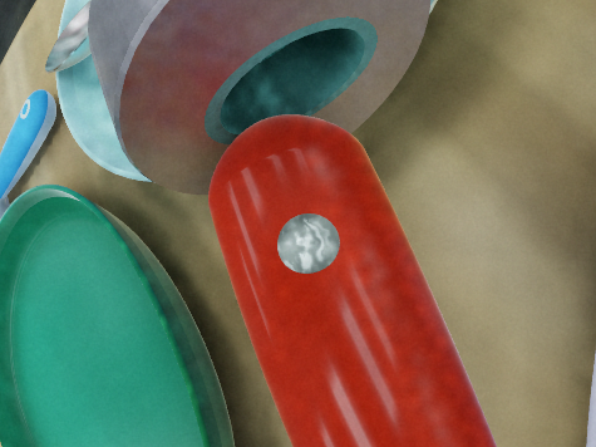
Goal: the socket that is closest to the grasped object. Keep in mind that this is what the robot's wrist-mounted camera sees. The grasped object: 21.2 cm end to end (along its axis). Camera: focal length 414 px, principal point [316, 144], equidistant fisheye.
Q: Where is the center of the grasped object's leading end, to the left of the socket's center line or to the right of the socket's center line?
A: left

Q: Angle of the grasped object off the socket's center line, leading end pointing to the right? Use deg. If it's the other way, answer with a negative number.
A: 11

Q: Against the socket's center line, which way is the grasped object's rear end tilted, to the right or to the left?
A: left

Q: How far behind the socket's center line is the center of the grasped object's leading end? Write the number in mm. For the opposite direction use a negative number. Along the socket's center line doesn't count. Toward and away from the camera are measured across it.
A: 2
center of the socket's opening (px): [296, 83]
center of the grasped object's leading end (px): [265, 122]
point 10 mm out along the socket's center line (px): [346, 148]
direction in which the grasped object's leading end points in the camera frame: [-0.35, -0.81, 0.47]

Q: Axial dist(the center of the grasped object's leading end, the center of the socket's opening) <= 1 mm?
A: yes
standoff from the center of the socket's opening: 0 mm
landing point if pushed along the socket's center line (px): [264, 119]
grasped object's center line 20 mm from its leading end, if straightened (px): [365, 267]
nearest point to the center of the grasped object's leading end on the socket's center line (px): [297, 85]
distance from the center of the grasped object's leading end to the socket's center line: 6 mm
